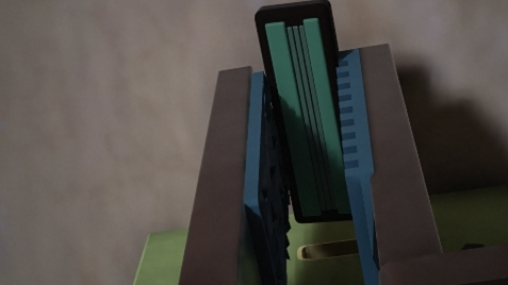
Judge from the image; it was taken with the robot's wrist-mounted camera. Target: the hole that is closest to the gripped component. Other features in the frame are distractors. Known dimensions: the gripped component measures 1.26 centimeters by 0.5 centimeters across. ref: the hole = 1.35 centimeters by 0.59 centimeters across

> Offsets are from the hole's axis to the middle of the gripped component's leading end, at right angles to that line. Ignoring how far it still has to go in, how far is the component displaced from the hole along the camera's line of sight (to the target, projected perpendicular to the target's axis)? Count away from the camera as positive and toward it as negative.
-1.8 mm
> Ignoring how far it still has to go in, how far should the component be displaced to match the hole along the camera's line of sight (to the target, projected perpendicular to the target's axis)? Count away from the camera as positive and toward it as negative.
+1.8 mm
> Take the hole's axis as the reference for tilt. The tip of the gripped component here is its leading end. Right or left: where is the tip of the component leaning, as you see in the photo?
right
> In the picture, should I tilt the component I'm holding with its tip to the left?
Yes
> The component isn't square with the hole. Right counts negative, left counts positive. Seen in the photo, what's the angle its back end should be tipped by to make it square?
-2°
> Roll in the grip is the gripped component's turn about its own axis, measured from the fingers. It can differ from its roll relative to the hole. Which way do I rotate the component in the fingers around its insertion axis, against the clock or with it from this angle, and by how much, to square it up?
Against the clock, 10°
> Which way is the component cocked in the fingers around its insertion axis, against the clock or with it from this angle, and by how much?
With the clock, 10°
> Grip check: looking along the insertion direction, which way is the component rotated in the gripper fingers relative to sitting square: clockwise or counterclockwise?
Clockwise
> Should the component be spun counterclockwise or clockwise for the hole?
Counterclockwise
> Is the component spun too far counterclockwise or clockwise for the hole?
Clockwise
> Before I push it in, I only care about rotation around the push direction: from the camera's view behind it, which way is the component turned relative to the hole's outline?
Clockwise
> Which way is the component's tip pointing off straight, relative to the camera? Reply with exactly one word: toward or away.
away
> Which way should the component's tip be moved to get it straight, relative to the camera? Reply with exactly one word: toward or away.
toward
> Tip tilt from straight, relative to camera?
4° away from the camera.
